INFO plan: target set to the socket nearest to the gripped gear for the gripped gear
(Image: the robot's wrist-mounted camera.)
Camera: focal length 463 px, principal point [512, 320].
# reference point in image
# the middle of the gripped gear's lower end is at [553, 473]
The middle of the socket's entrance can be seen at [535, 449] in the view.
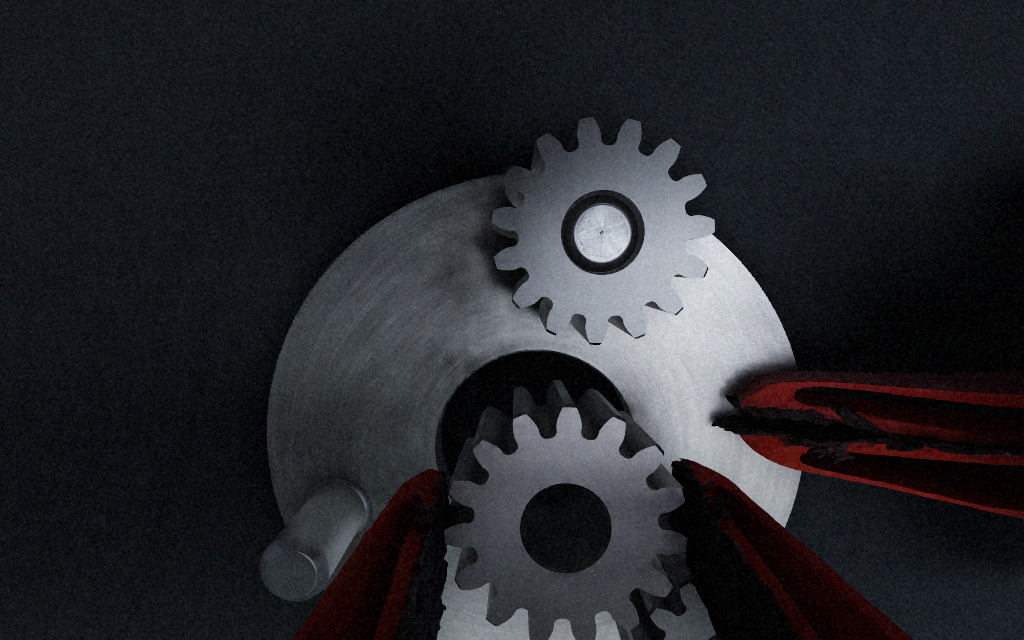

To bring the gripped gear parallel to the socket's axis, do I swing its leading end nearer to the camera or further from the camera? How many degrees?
5° nearer

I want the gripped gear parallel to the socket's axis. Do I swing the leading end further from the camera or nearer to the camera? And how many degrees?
5° nearer

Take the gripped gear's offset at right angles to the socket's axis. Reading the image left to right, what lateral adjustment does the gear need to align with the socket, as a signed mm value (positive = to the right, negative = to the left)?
-3.3 mm

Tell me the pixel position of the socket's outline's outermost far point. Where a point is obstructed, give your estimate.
[550, 540]

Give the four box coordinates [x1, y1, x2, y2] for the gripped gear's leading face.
[459, 380, 646, 565]

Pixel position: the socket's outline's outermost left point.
[437, 464]

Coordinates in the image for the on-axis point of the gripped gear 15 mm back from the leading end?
[559, 501]

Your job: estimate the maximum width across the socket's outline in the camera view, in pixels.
199

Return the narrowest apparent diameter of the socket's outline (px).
189

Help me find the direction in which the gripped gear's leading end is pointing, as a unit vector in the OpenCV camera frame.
[0.01, -0.03, 1.00]

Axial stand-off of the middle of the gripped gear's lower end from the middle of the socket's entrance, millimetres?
13.8 mm

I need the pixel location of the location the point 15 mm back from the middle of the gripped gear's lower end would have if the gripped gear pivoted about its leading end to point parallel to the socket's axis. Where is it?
[560, 508]

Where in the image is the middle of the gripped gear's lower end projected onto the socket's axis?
[539, 473]
